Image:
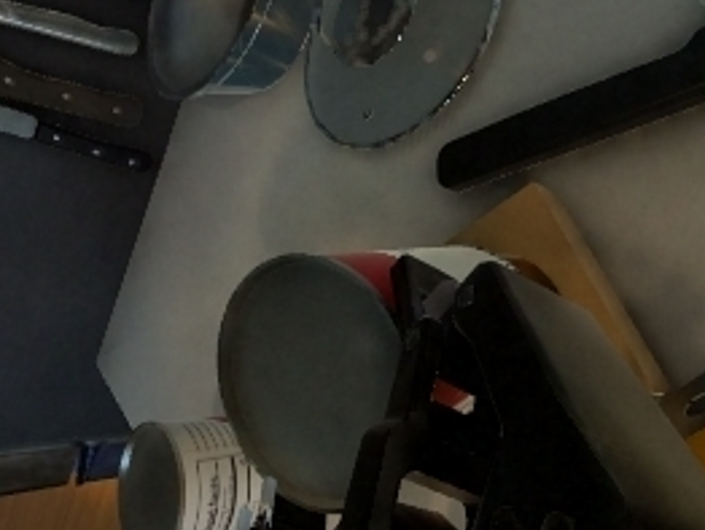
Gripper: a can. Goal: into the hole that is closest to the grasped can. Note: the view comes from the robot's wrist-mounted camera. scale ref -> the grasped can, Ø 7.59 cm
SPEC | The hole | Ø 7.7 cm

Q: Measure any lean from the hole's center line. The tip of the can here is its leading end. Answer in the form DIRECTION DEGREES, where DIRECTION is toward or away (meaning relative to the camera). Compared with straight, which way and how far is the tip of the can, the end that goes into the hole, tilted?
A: away 7

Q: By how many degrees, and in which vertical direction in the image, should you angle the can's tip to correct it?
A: 11° down

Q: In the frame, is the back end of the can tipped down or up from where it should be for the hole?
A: down

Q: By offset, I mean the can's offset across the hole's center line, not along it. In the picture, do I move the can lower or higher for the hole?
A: Move it lower in the picture.

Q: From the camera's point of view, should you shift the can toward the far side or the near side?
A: The near side
